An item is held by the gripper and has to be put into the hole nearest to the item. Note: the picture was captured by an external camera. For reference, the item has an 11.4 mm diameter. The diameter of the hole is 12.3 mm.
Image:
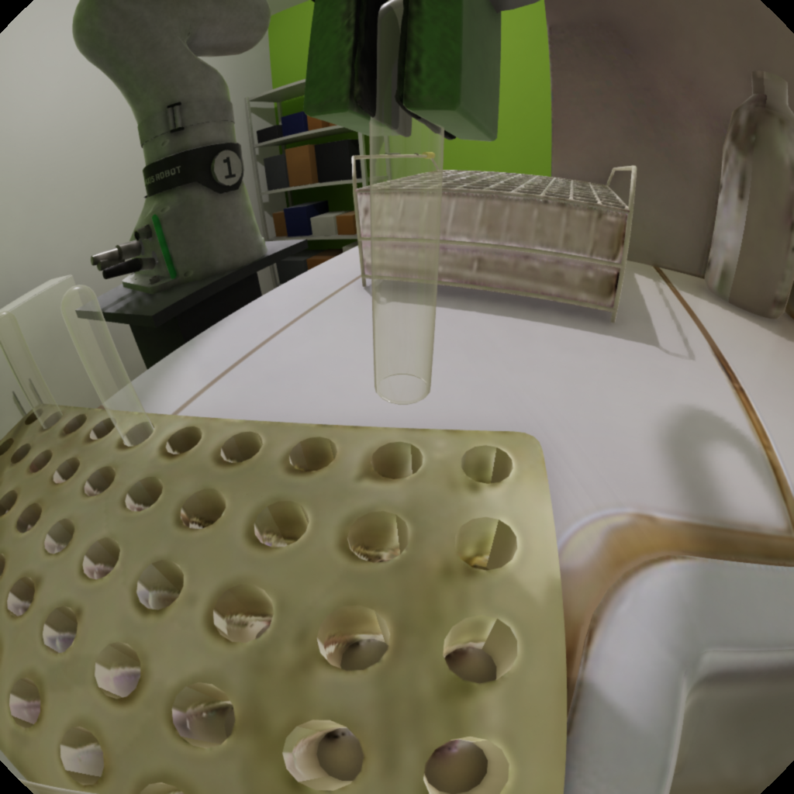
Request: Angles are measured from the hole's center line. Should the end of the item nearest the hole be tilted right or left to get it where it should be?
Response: right
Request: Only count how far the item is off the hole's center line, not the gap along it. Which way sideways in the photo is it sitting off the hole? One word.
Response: right
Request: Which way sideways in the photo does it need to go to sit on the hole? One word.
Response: left
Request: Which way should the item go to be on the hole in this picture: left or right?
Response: left
